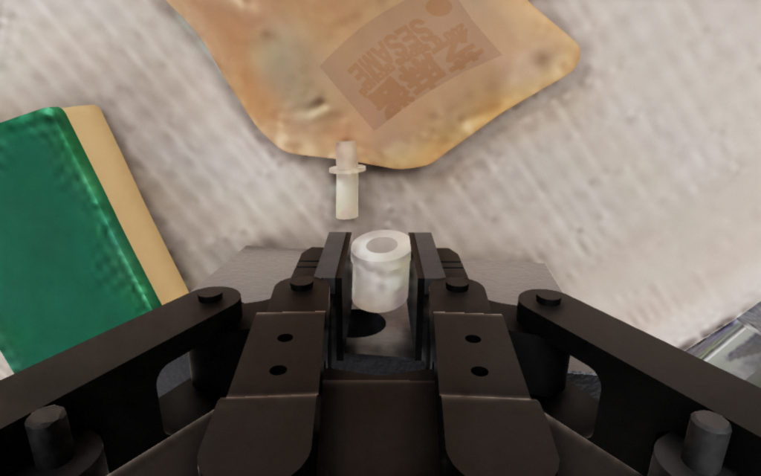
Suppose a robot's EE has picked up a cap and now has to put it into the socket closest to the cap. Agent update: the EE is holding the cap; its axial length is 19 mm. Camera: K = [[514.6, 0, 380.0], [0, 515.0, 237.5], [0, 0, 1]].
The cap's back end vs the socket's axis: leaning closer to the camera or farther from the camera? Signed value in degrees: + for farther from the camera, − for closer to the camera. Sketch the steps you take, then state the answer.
Leading end at [378, 299]
10 mm back along its center line: [380, 270]
If it were straight, that would be at [379, 267]
The difference has a component of 2.3 px closer to the camera
At about 1.19 px/mm, that's 2.3 / 1.19 = 1.9 mm
Its back end leans asin(1.9 / 10) = 11° that way, so its leading end points farther from the camera
=> -11
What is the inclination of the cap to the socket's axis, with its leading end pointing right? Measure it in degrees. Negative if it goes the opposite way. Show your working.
Leading end at [378, 299]
10 mm back along its center line: [380, 270]
If it were straight, that would be at [379, 267]
The difference has a component of 0.4 px right
At about 3.47 px/mm, that's 0.4 / 3.47 = 0.1 mm
Its back end leans asin(0.1 / 10) = 1° that way, so its leading end points left
=> -1
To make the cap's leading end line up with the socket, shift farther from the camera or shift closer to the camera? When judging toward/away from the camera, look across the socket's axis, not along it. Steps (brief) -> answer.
Leading end at [378, 299], socket at [354, 322]
Gap along the axis ≈ 6.2 mm
Pushed straight in, it lands at [378, 318]
Its miss has a component of 4.3 px farther from the camera
Scale that way ≈ 1.48 px/mm
Offset = 4.3 / 1.48 = 2.9 mm
=> closer
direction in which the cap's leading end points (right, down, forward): [-0.04, 0.89, 0.46]
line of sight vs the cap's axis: 56 degrees
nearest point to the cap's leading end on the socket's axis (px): [354, 302]
